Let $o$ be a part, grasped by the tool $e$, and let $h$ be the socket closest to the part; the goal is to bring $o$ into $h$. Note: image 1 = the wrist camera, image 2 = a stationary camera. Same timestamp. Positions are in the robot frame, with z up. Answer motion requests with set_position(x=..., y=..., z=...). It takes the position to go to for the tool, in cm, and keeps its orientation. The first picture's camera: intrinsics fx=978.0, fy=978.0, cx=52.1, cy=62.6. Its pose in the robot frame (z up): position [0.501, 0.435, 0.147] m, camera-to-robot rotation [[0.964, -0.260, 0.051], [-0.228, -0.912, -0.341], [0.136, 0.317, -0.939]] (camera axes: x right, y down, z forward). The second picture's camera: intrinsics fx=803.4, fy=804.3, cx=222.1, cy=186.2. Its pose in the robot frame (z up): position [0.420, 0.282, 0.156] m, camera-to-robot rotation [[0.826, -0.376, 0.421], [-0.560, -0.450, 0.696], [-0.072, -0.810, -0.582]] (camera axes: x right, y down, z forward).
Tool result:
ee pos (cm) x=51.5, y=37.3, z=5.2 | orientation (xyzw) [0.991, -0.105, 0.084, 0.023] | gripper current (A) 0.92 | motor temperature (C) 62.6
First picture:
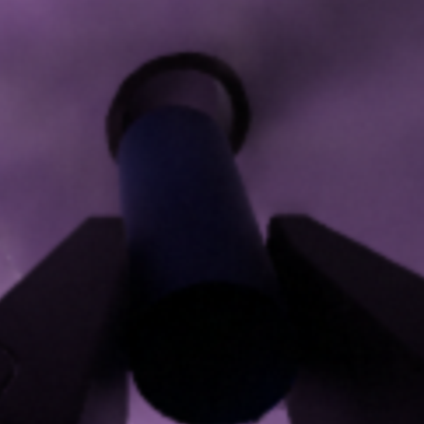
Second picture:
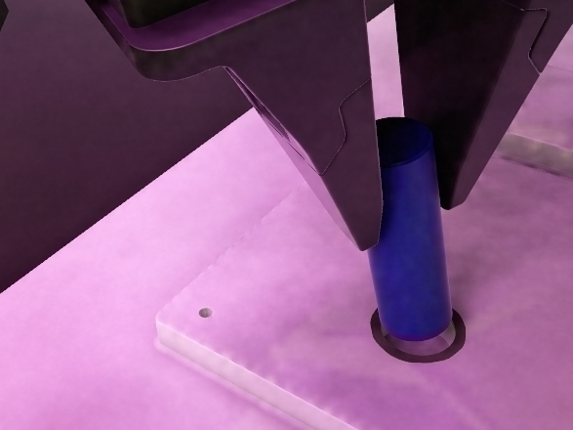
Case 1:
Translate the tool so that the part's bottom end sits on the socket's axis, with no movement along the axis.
set_position(x=51.8, y=37.5, z=5.2)

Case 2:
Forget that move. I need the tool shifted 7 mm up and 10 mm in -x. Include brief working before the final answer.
Now at x=51.5, y=37.3, z=5.2
Move by x=-1.0, y=0.0, z=0.7
x: 51.5 - 1.0 = 50.5
y: 37.3 + 0.0 = 37.3
z: 5.2 + 0.7 = 5.9
Answer: set_position(x=50.5, y=37.3, z=5.9)
